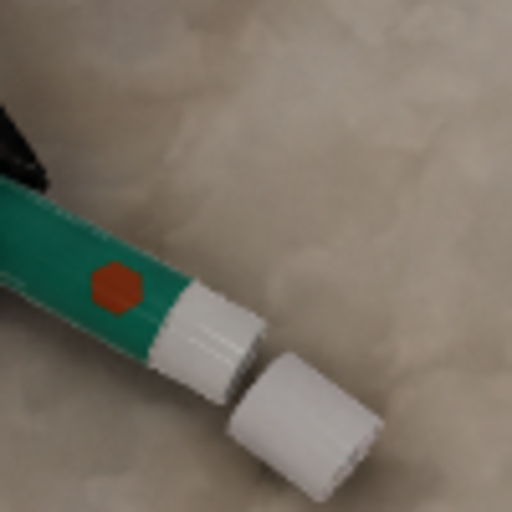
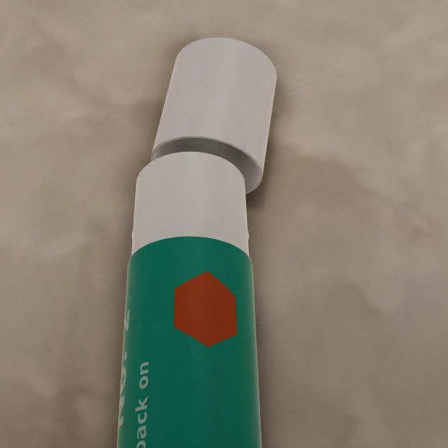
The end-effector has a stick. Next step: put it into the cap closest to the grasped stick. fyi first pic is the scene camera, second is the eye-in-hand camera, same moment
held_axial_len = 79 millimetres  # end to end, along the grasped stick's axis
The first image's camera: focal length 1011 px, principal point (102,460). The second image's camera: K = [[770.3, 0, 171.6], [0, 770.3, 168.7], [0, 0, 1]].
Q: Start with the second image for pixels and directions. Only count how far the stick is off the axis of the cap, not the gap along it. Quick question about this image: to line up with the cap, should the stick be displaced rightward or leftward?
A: It should be displaced rightward.

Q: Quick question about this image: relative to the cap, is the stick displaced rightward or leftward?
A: It's displaced leftward.

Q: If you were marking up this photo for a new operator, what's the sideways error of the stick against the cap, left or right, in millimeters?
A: Left, 2.1 mm

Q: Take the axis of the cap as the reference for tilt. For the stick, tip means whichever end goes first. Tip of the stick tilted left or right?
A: Left

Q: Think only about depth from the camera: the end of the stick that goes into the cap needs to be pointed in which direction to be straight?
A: Toward the camera

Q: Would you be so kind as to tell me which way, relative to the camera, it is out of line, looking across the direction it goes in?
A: Toward the camera

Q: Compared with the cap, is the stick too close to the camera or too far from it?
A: Too close
